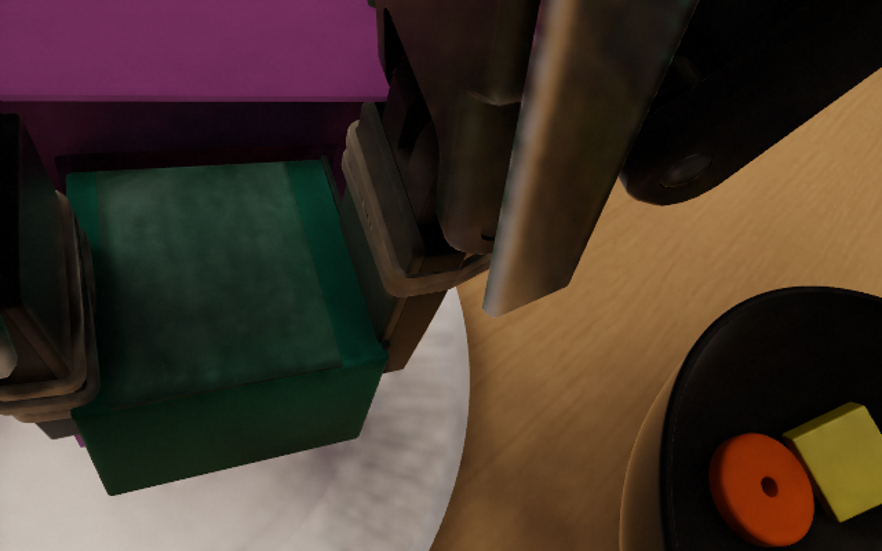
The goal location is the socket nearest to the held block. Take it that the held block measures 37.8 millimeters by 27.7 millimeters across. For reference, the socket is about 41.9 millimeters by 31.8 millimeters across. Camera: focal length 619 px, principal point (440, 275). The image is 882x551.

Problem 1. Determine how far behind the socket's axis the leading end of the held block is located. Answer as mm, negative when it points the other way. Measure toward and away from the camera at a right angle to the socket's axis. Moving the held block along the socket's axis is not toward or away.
-2.3
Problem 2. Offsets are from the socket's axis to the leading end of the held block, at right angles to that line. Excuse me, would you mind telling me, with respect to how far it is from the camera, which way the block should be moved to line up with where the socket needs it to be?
Farther from the camera
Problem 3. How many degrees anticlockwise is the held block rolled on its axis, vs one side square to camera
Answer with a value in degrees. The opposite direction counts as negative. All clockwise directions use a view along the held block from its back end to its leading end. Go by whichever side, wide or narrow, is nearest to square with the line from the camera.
-4
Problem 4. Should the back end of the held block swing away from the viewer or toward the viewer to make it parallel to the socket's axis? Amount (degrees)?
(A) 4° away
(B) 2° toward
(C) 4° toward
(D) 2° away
A
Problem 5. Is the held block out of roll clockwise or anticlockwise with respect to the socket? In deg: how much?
1° anticlockwise
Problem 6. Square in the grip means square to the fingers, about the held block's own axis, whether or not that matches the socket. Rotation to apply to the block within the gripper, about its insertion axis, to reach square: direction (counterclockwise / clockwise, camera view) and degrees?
counterclockwise, 2°
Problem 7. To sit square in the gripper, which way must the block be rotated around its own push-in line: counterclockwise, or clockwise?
It must be rotated counterclockwise, by 2 degrees.
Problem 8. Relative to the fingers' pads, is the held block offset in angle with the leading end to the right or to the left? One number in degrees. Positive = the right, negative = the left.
0
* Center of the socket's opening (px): (207, 211)
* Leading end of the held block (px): (207, 219)
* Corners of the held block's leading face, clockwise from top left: (61, 165), (325, 153), (311, 257), (96, 282)
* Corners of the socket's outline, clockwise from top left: (50, 151), (337, 143), (313, 252), (86, 274)
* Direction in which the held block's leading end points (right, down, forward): [-0.33, -0.79, 0.52]
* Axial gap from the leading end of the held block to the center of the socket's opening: 3.6 mm
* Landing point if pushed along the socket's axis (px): (204, 203)
